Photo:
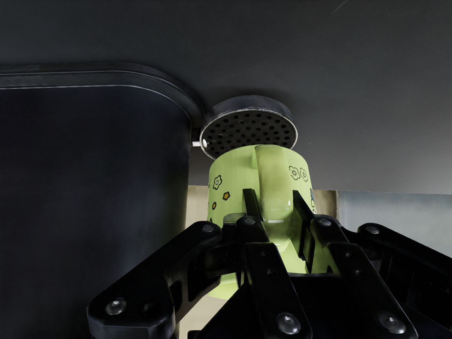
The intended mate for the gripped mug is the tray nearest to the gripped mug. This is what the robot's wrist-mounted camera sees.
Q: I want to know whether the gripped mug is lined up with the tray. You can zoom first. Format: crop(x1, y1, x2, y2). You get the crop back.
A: crop(150, 40, 420, 310)
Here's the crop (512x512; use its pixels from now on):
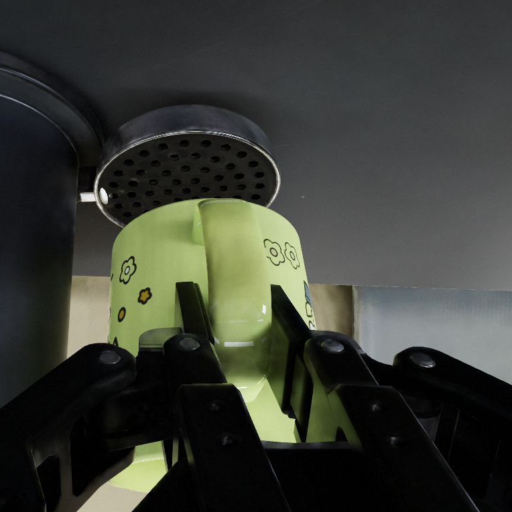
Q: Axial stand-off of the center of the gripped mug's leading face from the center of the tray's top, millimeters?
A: 33.3 mm
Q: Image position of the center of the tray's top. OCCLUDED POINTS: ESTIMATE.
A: (178, 193)
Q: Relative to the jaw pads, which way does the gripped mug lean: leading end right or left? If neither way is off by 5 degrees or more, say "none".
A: none
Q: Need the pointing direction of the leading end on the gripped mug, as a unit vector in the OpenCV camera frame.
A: [0.01, -0.84, 0.54]
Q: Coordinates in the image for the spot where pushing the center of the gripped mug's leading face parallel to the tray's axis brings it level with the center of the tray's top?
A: (200, 191)
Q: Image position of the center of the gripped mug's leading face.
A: (204, 252)
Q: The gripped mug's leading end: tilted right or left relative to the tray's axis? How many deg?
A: right, 1 degree
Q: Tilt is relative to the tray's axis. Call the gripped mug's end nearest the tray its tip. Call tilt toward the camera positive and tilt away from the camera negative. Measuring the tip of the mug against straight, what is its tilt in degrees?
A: -4°
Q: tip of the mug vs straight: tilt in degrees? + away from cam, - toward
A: +4°
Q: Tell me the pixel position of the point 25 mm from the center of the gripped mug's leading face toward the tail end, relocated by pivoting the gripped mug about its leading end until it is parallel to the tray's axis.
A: (208, 304)
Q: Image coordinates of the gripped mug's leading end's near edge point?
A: (203, 196)
